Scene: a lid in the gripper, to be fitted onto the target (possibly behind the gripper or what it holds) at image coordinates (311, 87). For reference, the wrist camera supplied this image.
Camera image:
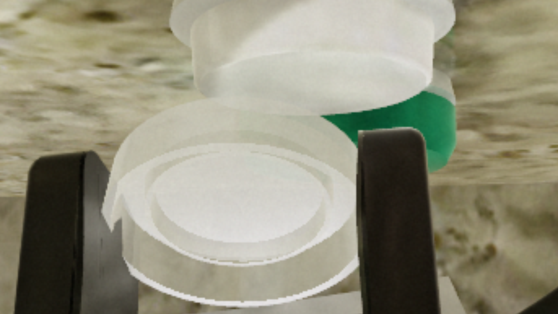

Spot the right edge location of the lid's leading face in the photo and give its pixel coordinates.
(369, 187)

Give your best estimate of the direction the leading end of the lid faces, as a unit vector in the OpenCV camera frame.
[0.01, -0.81, 0.59]

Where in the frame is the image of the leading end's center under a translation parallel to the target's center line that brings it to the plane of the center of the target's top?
(240, 106)

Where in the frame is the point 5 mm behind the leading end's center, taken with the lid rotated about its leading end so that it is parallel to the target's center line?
(238, 227)

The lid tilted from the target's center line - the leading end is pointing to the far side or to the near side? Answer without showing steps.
far side

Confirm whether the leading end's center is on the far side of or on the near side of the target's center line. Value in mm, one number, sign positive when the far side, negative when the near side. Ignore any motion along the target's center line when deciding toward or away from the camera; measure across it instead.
+8.1

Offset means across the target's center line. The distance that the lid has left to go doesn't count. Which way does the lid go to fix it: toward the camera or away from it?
Toward the camera, 8.1 mm.

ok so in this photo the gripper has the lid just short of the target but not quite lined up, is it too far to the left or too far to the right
too far to the left

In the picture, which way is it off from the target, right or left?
left
